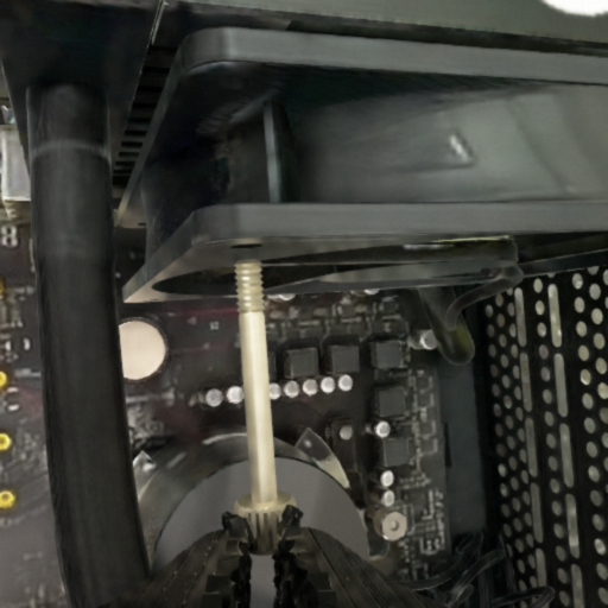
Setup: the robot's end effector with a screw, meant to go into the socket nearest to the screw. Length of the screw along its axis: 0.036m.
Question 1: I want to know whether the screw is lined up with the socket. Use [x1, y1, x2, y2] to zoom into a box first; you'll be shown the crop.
[90, 150, 430, 490]
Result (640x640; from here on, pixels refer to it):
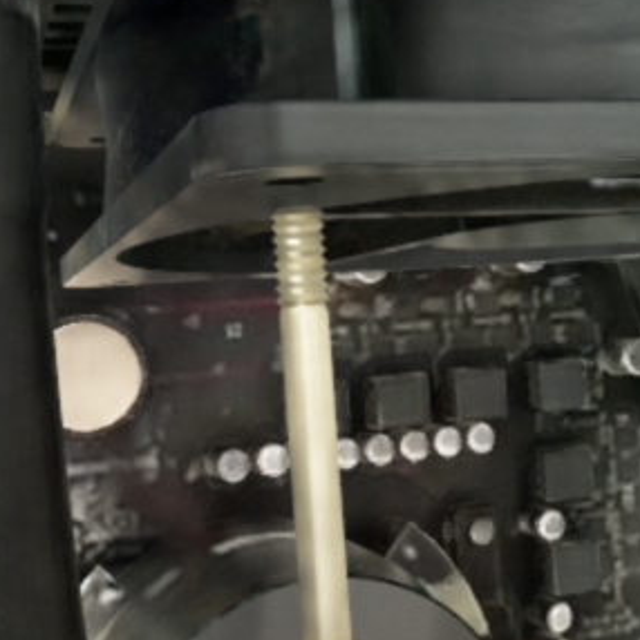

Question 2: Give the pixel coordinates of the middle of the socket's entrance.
(295, 180)

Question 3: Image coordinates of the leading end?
(296, 207)

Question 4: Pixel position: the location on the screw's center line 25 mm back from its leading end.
(323, 581)

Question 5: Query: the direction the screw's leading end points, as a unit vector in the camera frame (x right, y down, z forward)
[-0.07, -1.00, -0.04]

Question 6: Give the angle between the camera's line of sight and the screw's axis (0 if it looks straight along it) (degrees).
88°

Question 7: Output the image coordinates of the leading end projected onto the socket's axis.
(297, 209)

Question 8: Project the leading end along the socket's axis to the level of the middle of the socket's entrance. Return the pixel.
(294, 178)

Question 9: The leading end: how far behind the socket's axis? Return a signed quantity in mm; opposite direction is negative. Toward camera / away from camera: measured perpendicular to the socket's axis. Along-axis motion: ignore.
-2
